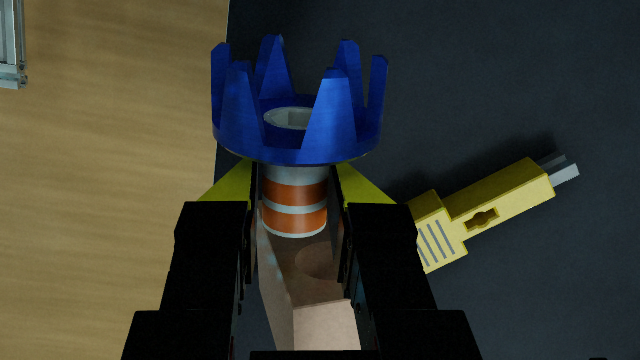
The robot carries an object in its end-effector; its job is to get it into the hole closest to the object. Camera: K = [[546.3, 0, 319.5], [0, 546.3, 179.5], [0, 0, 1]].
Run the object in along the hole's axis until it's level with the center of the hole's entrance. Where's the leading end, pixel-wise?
(295, 262)
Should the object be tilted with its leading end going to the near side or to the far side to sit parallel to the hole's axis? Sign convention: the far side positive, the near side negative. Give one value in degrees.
-1
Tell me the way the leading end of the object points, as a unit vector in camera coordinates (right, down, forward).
[-0.05, 0.90, 0.43]
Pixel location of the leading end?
(294, 221)
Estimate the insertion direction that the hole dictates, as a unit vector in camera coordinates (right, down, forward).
[0.00, 0.91, 0.41]
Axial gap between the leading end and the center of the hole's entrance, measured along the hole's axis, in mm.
18.0 mm
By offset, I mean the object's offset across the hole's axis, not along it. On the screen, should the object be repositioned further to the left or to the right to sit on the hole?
It should be repositioned further to the right.
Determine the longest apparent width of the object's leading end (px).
64
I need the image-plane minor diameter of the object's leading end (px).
32
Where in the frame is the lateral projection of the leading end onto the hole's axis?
(330, 218)
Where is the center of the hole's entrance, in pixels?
(330, 259)
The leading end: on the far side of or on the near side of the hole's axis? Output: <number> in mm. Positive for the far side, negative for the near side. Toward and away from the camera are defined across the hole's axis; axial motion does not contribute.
-1.8
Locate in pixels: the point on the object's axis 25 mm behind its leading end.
(296, 160)
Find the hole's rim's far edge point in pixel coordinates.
(329, 241)
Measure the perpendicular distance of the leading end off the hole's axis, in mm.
14.0
